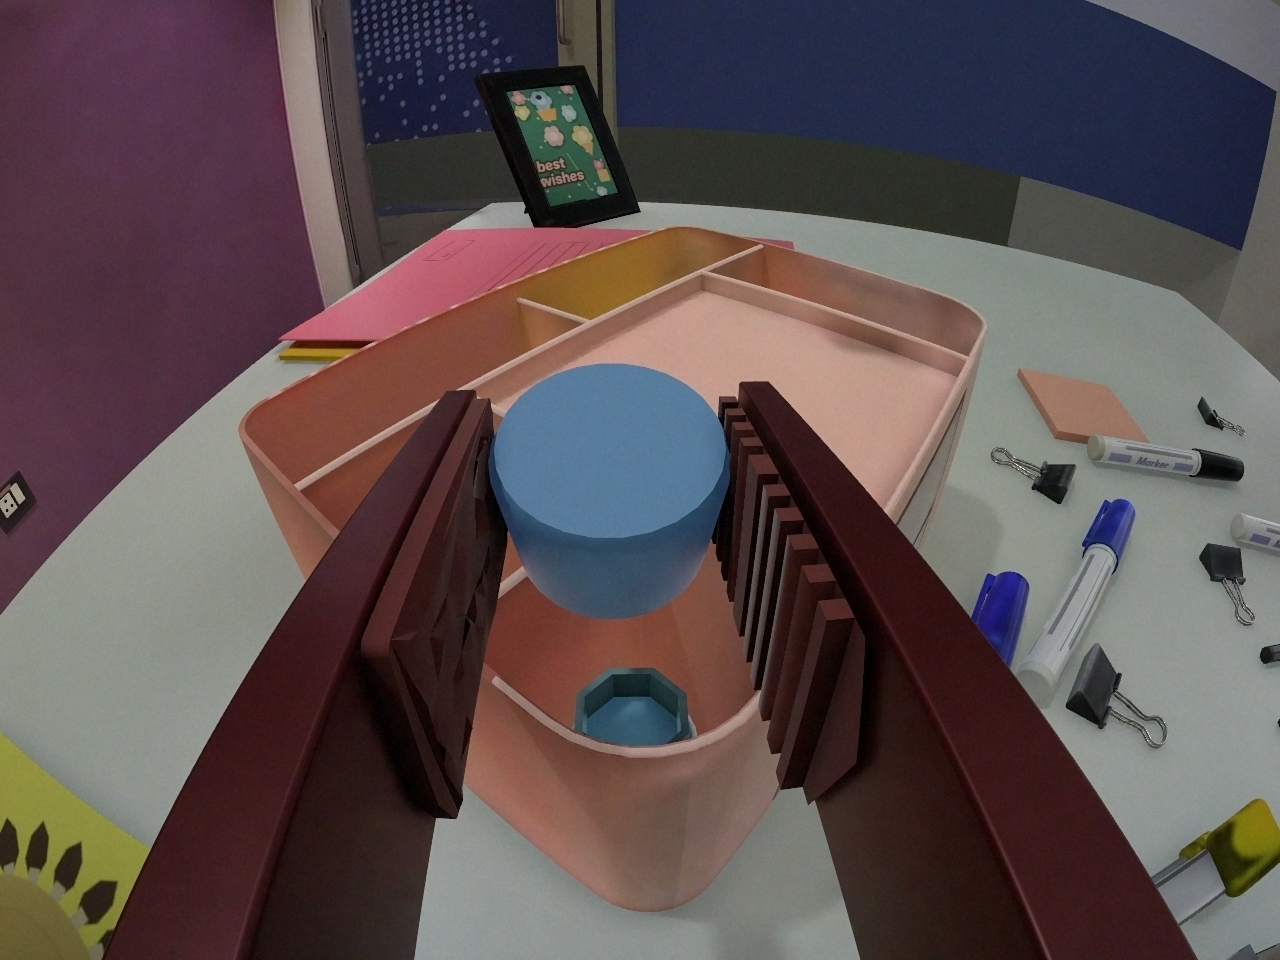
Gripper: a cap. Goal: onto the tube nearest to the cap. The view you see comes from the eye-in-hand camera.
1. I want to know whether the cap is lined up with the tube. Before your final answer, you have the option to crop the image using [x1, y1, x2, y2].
[450, 300, 1040, 890]
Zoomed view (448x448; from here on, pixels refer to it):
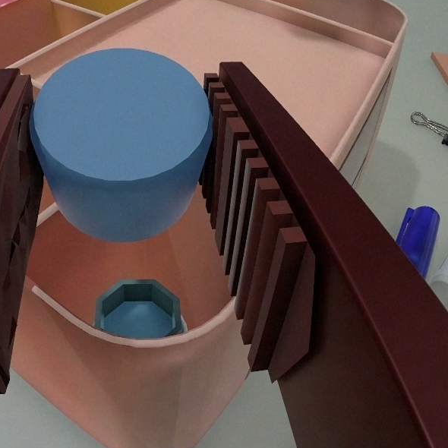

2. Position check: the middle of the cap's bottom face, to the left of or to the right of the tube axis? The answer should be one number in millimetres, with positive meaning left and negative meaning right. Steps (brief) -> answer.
Lower end at (123, 182), tube at (137, 314)
Gap along the axis ≈ 33.9 mm
Pushed straight on, it lands at (128, 284)
Its miss has a component of 7.7 px left
Scale that way ≈ 4.33 px/mm
Offset = 7.7 / 4.33 = 1.8 mm
=> 1.8

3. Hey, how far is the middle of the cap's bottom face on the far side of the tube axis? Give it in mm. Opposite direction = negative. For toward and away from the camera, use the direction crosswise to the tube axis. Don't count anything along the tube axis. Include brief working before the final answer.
Lower end at (123, 182), tube at (137, 314)
Gap along the axis ≈ 33.9 mm
Pushed straight on, it lands at (128, 284)
Its miss has a component of 29.9 px to the far side
Scale that way ≈ 3.63 px/mm
Offset = 29.9 / 3.63 = 8.2 mm
=> 8.2

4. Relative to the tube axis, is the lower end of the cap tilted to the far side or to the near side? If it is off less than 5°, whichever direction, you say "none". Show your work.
If it were straight, the cap would be seen about 46° from end-on
It's seen about 32° from end-on
Its tail end leans 46 - 32 = 14° to the near side, so its lower end points to the far side
=> far side
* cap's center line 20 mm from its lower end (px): (121, 110)
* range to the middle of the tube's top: 10.7 cm
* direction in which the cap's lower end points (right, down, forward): [-0.02, 0.62, 0.79]
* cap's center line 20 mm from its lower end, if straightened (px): (118, 90)
